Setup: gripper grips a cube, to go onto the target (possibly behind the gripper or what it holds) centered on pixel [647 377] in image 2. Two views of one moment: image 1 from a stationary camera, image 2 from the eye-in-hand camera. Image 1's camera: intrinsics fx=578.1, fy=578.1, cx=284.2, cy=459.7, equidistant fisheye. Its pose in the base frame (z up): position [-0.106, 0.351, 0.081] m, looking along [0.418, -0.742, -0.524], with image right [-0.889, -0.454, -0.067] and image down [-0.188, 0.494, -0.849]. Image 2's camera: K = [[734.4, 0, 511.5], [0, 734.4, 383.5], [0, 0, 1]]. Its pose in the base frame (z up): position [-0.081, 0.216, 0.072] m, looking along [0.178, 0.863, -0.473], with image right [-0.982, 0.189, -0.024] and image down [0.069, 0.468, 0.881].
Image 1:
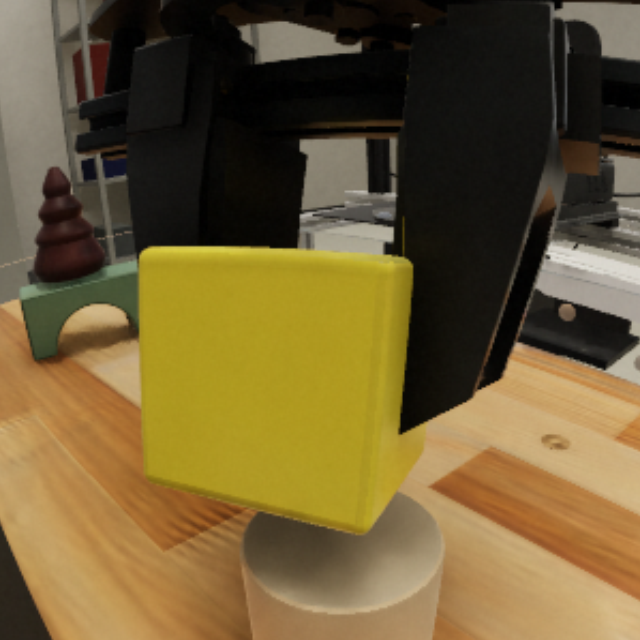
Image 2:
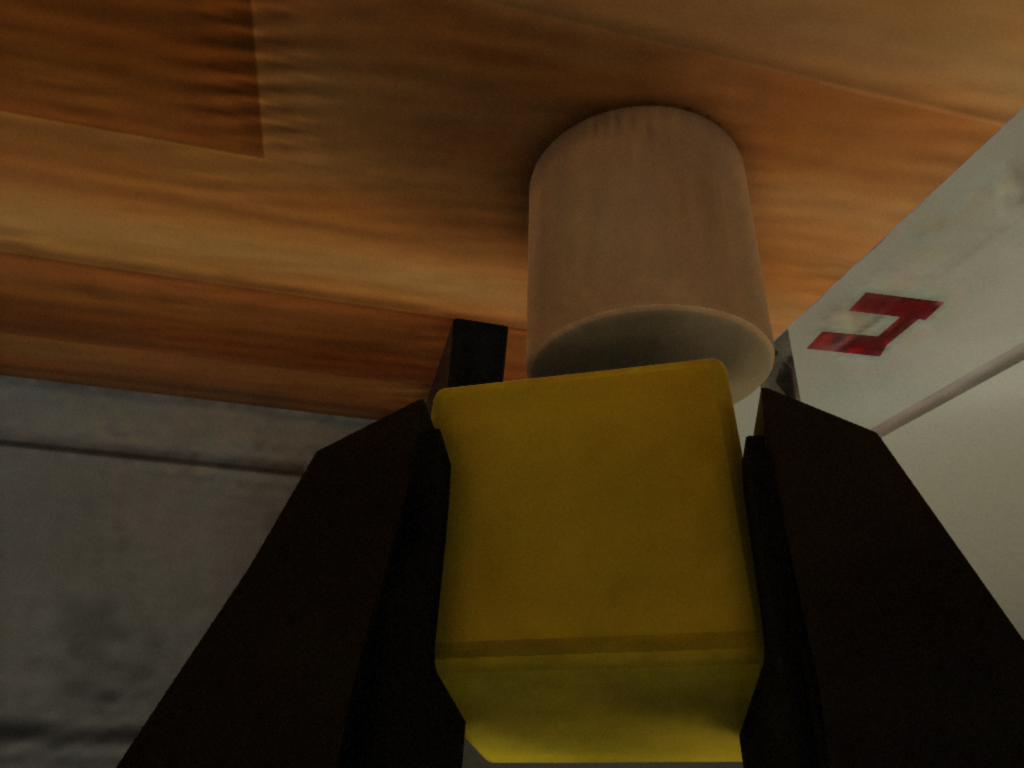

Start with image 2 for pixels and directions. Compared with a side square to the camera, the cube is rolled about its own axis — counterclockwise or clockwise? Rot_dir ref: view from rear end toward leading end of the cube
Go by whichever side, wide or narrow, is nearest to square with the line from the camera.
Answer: Counterclockwise
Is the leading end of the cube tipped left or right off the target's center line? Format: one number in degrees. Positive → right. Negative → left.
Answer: 0
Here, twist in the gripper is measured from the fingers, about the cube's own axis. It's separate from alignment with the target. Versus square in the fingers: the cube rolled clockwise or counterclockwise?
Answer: Counterclockwise
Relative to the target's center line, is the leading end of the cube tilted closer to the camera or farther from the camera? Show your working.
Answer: If it were straight, the cube would be seen about 67° from end-on
It's seen about 55° from end-on
Its rear end leans 67 - 55 = 12° closer to the camera, so its leading end points farther from the camera
Answer: Farther
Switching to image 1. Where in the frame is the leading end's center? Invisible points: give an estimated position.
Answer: (295, 469)
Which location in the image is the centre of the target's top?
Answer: (342, 535)
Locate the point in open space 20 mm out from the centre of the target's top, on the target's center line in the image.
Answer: (339, 406)
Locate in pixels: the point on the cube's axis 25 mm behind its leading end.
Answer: (305, 280)
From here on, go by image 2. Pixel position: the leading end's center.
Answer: (593, 453)
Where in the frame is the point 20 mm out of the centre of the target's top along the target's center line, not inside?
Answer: (659, 543)
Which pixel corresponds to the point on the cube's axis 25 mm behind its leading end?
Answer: (599, 678)
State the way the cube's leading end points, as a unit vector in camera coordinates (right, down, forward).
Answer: [0.05, -0.76, 0.65]
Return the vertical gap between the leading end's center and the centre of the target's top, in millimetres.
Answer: 9.4 mm
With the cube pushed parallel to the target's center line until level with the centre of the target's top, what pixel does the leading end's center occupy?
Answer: (591, 380)
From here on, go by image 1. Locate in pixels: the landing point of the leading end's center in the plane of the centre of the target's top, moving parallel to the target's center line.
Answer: (299, 524)
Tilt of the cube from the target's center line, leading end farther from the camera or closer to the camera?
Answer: Closer
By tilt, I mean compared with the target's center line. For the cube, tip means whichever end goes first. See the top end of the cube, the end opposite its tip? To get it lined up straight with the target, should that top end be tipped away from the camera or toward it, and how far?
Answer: Toward the camera, 11 degrees.
